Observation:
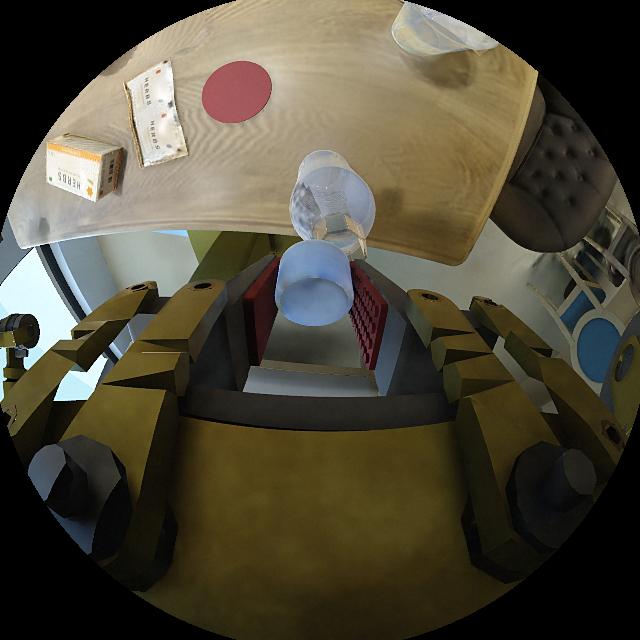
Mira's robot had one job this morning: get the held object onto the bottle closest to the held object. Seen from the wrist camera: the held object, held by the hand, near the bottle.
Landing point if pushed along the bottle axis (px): (314,256)
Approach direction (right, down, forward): [-0.02, -0.74, 0.67]
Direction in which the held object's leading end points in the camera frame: [-0.01, -0.77, 0.64]

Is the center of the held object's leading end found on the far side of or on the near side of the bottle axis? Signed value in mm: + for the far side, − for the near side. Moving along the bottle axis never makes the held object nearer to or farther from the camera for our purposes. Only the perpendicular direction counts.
+0.8

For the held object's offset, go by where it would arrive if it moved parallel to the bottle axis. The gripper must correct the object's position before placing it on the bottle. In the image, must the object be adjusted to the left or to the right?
To the right

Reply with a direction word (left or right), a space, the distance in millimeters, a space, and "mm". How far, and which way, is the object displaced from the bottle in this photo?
left 13.5 mm
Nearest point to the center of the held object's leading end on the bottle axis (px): (344,264)
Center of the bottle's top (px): (341,252)
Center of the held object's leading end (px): (314,268)
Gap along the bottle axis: 10.2 mm
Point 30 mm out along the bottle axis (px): (349,292)
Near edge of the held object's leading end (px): (310,238)

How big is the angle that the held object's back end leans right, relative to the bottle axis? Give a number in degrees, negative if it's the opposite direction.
-1
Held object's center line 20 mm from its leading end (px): (314,299)
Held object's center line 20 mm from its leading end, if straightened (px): (314,297)
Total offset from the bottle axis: 13.5 mm
